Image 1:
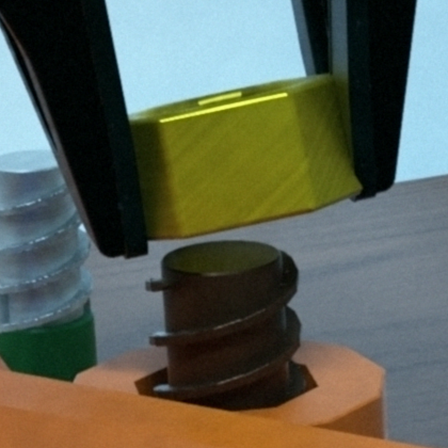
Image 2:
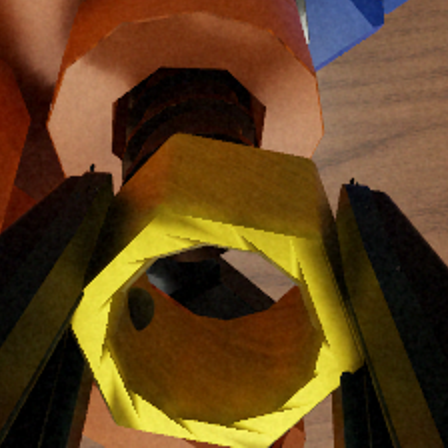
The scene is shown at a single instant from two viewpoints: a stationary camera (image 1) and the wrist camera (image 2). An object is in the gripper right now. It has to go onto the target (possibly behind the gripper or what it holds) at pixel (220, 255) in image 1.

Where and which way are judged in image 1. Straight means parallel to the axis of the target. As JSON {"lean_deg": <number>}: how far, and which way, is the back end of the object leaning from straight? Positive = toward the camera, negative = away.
{"lean_deg": -10}
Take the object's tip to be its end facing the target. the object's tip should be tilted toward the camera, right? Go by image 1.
no
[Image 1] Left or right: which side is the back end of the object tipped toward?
Left
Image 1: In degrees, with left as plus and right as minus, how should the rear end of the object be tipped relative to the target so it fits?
-9°
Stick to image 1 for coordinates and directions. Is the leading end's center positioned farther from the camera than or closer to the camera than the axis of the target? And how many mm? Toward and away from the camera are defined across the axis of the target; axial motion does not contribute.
1.6 mm farther
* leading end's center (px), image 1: [245, 216]
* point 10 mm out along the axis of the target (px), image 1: [216, 182]
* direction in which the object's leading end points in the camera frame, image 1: [0.21, 0.97, 0.12]
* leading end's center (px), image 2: [221, 244]
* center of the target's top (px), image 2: [191, 221]
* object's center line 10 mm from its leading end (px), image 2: [217, 298]
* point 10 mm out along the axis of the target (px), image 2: [193, 284]
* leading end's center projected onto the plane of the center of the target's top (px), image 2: [219, 216]
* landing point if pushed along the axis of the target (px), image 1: [247, 251]
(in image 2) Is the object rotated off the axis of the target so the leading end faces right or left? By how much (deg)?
6 degrees right
